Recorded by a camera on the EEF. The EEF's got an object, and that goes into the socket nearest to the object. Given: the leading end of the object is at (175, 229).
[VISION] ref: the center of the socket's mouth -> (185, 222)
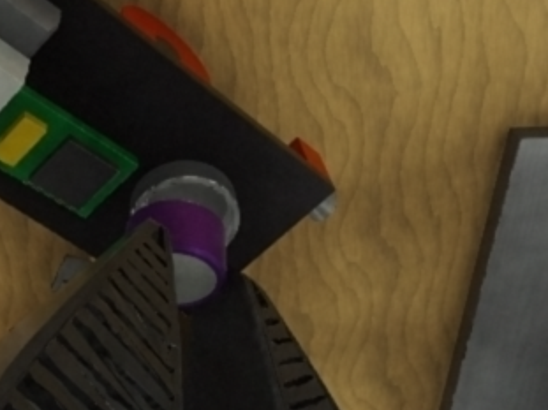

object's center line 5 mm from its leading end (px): (174, 253)
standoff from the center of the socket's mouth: 15 mm
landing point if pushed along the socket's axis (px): (170, 179)
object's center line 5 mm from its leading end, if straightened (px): (178, 249)
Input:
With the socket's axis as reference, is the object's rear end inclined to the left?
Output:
yes
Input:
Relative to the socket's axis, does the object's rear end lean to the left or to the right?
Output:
left
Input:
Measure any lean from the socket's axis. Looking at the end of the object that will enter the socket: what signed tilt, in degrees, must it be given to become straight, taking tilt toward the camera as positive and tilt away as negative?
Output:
-11°
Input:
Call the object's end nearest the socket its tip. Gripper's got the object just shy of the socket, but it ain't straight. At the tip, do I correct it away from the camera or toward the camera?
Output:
Away
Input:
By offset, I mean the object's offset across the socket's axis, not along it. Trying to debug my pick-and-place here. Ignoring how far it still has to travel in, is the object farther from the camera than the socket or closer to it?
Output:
Closer
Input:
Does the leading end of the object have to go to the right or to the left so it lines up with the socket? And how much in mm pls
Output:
2 mm right
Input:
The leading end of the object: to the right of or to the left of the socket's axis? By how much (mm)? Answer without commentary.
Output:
2 mm left
